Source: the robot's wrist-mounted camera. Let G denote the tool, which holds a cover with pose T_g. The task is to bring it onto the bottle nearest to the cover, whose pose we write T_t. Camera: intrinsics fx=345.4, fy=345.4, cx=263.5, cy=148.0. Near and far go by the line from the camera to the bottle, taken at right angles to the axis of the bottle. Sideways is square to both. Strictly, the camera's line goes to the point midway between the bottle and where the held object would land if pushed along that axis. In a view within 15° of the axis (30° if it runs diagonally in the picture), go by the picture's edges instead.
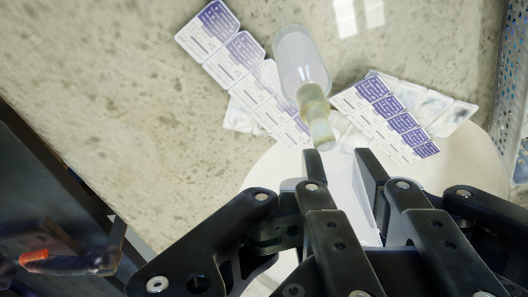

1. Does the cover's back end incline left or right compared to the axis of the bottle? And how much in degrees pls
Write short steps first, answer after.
Leading end at (332, 157)
30 mm back along its center line: (344, 204)
If it were straight, that would be at (348, 203)
The difference has a component of 3.7 px left
At about 2.38 px/mm, that's 3.7 / 2.38 = 1.6 mm
Its back end leans asin(1.6 / 30) = 3° that way, so its leading end points right
Answer: Left, 3 degrees
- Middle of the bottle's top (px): (325, 144)
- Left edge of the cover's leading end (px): (311, 162)
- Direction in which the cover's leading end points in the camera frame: [-0.01, -0.65, 0.76]
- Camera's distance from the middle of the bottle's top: 18.5 cm
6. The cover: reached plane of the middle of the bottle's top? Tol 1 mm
No
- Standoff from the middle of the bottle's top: 12.9 mm
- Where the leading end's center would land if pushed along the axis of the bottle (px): (327, 140)
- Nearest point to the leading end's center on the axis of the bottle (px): (330, 160)
